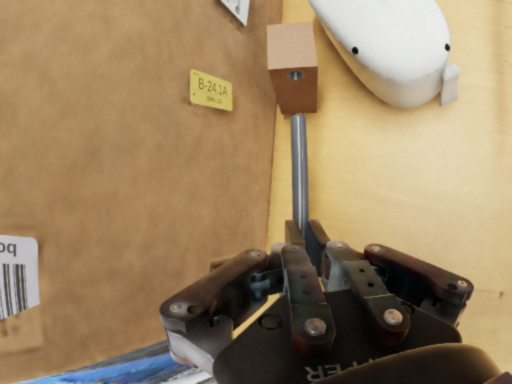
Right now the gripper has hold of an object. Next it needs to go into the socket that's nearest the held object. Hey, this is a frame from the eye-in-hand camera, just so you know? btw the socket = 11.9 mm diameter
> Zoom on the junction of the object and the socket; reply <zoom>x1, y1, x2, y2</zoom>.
<zoom>220, 40, 370, 190</zoom>
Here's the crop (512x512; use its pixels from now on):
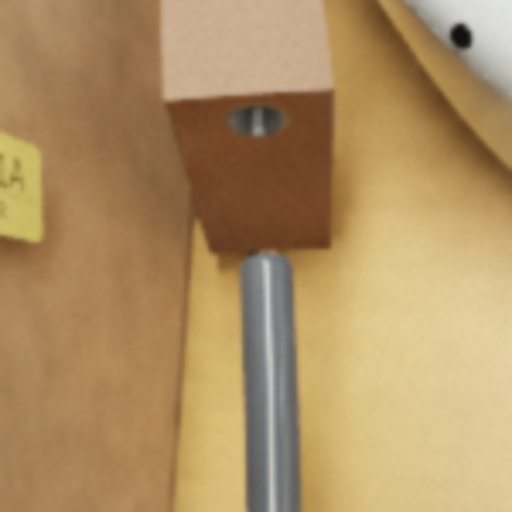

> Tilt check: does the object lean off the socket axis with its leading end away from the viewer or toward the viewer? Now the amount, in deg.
Toward, 2 degrees

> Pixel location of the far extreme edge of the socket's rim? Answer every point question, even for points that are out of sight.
(258, 135)

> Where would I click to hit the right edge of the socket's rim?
(285, 119)

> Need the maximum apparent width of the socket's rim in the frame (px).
55 px

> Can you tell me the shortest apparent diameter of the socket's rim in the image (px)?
28 px

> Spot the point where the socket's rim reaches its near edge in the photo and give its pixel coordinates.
(256, 106)

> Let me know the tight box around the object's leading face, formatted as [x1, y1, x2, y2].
[238, 249, 291, 269]

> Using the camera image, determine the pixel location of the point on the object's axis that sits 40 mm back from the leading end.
(273, 453)

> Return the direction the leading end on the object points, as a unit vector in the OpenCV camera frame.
[-0.01, -1.00, 0.09]

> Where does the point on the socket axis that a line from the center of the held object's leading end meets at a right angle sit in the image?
(265, 259)

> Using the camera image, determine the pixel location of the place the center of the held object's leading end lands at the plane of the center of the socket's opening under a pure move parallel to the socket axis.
(257, 121)
